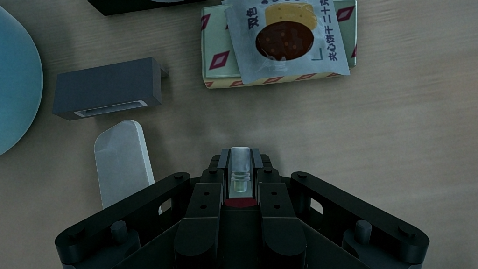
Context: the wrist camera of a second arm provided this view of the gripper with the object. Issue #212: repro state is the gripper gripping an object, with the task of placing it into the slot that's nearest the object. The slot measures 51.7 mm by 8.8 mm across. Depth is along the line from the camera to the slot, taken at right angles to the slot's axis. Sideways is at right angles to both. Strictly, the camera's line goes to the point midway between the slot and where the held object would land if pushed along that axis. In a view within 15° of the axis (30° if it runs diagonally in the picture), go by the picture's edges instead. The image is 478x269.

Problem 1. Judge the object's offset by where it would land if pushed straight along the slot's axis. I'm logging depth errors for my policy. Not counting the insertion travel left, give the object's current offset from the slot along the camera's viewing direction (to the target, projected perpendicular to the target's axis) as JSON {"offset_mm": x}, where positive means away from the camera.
{"offset_mm": 16.8}

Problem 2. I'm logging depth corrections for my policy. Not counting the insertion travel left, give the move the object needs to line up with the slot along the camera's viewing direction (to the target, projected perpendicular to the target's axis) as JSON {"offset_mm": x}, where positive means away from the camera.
{"offset_mm": -16.8}

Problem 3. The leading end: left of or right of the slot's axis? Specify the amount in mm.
Right, 3.7 mm

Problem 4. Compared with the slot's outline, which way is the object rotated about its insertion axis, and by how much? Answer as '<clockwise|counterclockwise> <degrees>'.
counterclockwise 15.6

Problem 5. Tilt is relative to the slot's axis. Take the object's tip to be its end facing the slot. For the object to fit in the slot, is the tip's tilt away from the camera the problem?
Yes

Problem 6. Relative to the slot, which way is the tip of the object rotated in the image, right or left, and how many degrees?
Left, 9.9 degrees

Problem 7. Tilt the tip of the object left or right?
Right
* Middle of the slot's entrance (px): (111, 108)
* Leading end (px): (115, 127)
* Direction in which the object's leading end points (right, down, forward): [-0.35, -0.89, 0.29]
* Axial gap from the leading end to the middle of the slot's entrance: 9.9 mm
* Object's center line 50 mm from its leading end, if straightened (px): (113, 183)
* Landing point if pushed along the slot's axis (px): (115, 117)
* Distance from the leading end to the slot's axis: 17.2 mm
